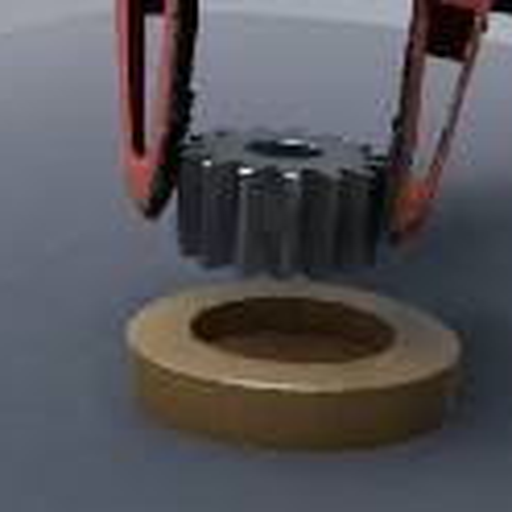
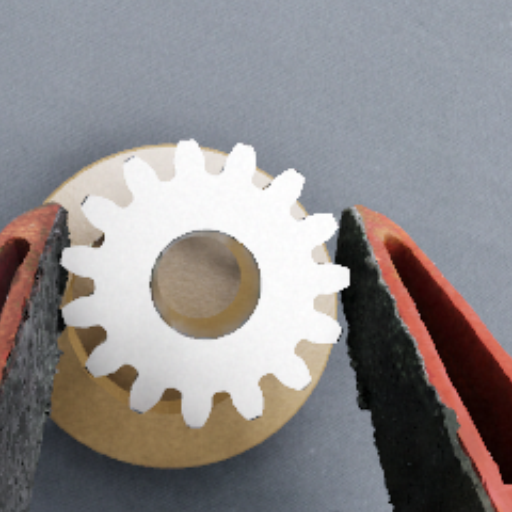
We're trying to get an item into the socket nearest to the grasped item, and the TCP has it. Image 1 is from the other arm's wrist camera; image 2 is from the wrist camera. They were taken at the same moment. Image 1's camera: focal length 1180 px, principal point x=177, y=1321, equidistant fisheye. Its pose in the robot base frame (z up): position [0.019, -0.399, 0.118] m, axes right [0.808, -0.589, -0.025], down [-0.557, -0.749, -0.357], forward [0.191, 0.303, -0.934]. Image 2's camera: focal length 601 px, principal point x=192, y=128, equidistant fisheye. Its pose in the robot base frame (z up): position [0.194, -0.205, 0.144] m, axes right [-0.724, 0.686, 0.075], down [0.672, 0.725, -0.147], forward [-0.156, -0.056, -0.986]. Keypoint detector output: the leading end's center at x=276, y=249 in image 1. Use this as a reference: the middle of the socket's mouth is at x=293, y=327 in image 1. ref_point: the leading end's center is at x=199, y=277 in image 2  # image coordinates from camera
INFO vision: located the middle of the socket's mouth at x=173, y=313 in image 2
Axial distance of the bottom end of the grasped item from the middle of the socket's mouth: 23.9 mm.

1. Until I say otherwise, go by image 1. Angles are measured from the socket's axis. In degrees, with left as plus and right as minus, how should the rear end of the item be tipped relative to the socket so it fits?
+3°
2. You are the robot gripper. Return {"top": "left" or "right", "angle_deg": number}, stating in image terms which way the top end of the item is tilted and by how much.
{"top": "right", "angle_deg": 3}
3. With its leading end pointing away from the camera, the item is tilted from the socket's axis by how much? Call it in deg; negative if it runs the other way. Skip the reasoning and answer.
3
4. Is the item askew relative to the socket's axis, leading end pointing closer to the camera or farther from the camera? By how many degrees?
farther, 3 degrees
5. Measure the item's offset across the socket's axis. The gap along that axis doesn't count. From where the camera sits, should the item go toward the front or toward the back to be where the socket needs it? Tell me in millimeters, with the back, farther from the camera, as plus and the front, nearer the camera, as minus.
+10.4 mm
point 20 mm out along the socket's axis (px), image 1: x=296, y=253
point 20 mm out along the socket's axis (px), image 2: x=177, y=330
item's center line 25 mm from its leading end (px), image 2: x=205, y=284
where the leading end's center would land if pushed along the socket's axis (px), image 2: x=189, y=266
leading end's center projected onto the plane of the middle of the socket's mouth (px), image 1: x=274, y=341
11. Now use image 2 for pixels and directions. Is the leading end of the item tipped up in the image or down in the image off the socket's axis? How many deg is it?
down, 3 degrees
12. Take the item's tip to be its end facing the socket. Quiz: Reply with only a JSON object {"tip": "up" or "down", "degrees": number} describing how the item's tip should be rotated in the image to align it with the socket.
{"tip": "up", "degrees": 3}
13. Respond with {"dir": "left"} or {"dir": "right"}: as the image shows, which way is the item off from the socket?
{"dir": "right"}
